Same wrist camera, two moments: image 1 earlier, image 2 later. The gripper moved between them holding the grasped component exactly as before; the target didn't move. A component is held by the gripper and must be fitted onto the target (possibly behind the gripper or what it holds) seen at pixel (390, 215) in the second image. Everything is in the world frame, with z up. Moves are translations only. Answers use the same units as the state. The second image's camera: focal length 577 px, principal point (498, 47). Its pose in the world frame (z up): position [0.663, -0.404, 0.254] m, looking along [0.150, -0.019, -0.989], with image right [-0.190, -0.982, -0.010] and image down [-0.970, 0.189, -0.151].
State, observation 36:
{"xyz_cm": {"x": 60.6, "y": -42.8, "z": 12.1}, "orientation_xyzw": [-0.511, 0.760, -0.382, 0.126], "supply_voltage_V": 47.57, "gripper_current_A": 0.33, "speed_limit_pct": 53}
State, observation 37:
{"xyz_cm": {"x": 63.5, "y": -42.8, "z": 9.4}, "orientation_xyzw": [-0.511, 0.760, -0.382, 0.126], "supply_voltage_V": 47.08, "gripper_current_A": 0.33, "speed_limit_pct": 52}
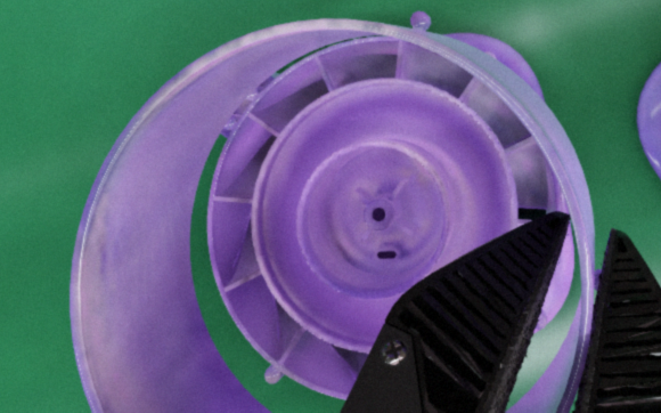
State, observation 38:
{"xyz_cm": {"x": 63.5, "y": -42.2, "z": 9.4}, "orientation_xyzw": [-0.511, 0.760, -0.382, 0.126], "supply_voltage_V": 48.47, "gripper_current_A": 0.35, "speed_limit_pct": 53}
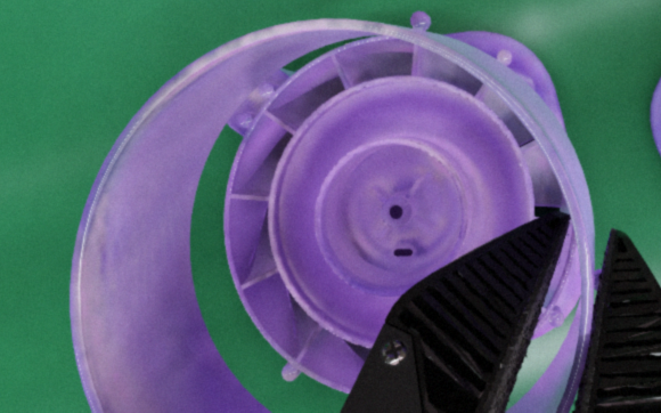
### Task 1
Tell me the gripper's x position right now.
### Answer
63.5
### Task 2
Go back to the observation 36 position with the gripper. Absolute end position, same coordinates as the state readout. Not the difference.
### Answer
{"x": 60.6, "y": -42.8, "z": 12.1}
